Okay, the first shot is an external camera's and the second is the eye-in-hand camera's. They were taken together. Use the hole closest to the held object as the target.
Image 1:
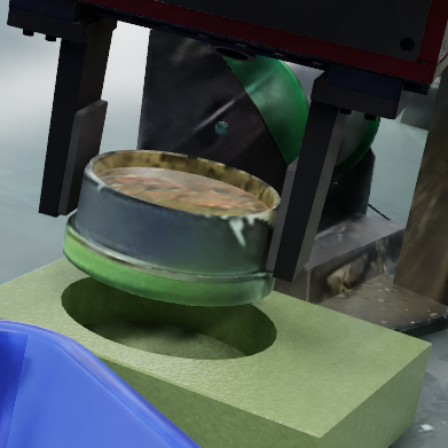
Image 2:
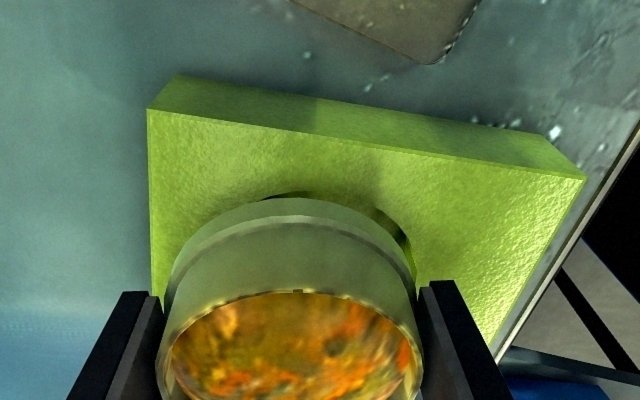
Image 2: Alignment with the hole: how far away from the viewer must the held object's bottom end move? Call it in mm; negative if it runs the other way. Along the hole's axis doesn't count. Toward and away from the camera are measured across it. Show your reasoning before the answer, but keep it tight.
Image 2: leading end at x=292, y=296, hole at x=309, y=282
Image 1: leading end at x=167, y=266, hole at x=169, y=314
Let g be the gap along the axis, d the offset away from image 2's camera, and s the offset to the right in image 2
s ≈ -5.4 mm
In image 2 it looks 4.0 mm out along the axis: 0.68 g + 0.73 d + 0.02 s = 4.0
In image 1 it looks 15.9 mm out along the axis: 0.93 g - 0.34 d - 0.09 s = 15.9
Solving: g = 13.9 mm, d = -7.3 mm
So: 7.3
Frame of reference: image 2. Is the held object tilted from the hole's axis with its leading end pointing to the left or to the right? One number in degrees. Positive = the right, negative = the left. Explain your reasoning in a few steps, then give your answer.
Leading end at x=292, y=296
30 mm back along its center line: x=292, y=381
If it were straight, that would be at x=290, y=381
The difference has a component of 1.9 px to the right
At about 3.96 px/mm, that's 1.9 / 3.96 = 0.5 mm
Its tail end leans asin(0.5 / 30) = 1° that way, so its leading end points to the left
So: -1
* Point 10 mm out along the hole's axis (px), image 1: x=174, y=286
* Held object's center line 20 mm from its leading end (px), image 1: x=178, y=212
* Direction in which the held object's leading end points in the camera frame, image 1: [-0.17, 0.93, 0.31]
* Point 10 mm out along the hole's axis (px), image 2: x=309, y=303
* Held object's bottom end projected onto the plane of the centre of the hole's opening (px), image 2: x=293, y=266
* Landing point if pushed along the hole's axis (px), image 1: x=160, y=303
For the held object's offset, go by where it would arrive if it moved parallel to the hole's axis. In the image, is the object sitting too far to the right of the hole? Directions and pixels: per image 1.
No
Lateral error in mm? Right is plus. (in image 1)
-3.4 mm
